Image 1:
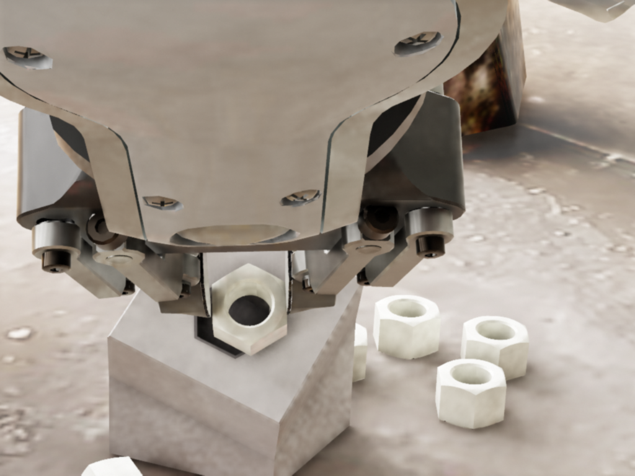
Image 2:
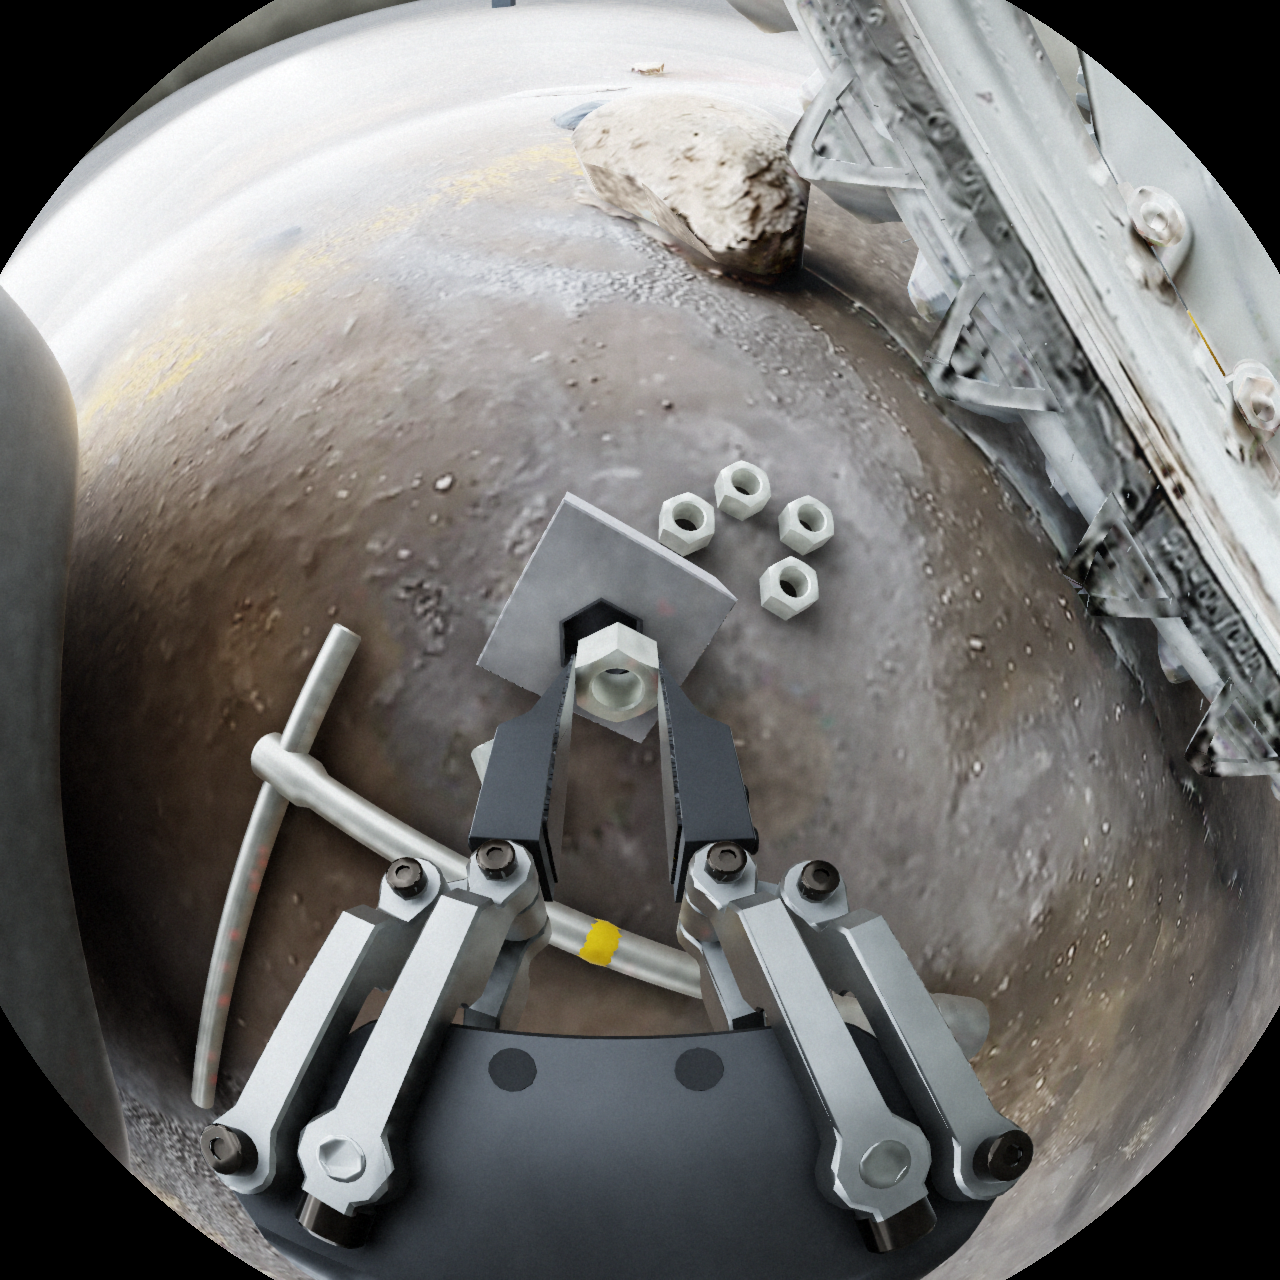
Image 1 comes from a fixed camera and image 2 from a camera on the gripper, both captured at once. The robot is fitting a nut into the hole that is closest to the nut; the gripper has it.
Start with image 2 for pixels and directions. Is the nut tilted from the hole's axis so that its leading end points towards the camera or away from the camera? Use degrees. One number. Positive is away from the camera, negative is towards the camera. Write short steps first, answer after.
If it were straight, the nut would be seen about 23° from end-on
It's seen about 35° from end-on
Its back end leans 35 - 23 = 12° away from the camera, so its leading end points towards the camera
Final answer: -12
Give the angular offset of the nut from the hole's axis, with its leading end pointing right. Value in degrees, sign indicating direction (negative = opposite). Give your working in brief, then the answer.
Leading end at [617, 656]
10 mm back along its center line: [617, 679]
If it were straight, that would be at [619, 672]
The difference has a component of 3.7 px left
At about 4.13 px/mm, that's 3.7 / 4.13 = 0.9 mm
Its back end leans asin(0.9 / 10) = 5° that way, so its leading end points right
Final answer: +5
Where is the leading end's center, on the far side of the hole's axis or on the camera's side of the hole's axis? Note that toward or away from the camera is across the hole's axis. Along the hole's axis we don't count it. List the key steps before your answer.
Image 2: leading end at [617, 656], hole at [601, 643]
Image 1: leading end at [249, 316], hole at [234, 316]
Let g be the gap along the axis, d the offset away from image 2's camera, and s the offset to the right in image 2
s ≈ 3.8 mm
In image 2 it looks 3.6 mm out along the axis: 0.36 g + 0.93 d - 0.04 s = 3.6
In image 1 it looks 0.5 mm out along the axis: 0.45 g - 0.87 d + 0.19 s = 0.5
Solving: g = 4.2 mm, d = 2.4 mm
Final answer: Far side
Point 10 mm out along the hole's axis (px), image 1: [235, 299]
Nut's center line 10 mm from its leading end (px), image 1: [249, 307]
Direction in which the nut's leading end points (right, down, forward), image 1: [-0.02, 0.29, 0.96]
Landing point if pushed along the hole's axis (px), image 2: [616, 650]
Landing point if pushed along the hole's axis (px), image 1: [249, 323]
